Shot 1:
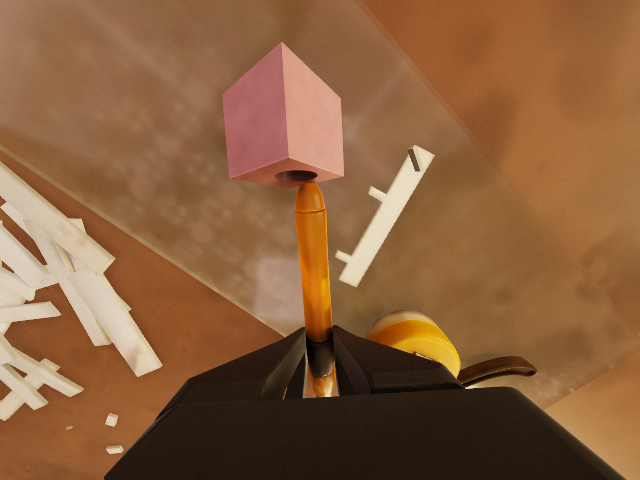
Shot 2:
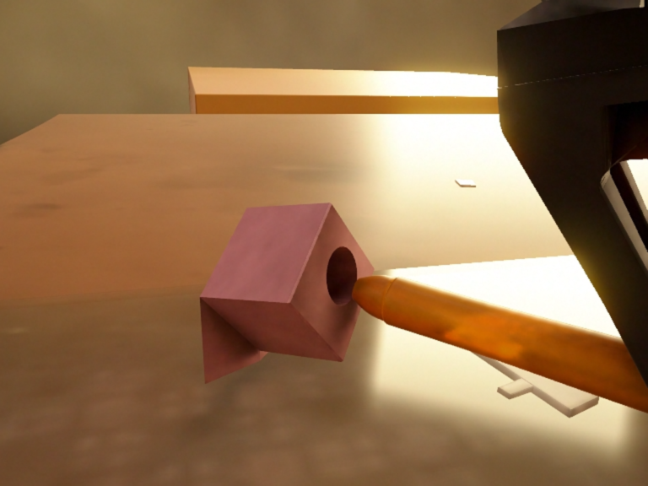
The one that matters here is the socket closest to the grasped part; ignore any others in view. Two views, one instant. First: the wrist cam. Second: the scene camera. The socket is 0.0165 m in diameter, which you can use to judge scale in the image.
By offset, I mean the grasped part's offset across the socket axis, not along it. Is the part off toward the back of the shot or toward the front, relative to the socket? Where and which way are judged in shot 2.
Toward the back

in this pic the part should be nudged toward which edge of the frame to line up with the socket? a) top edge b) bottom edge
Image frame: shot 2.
a

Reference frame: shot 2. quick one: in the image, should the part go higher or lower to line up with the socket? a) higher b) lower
a

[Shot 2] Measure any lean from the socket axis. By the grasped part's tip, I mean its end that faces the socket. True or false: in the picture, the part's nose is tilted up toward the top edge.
True

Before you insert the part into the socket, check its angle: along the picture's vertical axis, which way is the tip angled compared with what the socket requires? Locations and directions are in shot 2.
Up

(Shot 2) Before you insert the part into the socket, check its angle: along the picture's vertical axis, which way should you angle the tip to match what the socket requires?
Down

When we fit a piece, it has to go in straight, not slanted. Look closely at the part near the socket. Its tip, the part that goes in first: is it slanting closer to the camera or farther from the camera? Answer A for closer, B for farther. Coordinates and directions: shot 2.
A

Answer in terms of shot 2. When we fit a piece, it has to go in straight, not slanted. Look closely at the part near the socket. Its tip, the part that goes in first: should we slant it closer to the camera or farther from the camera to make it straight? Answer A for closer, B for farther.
B
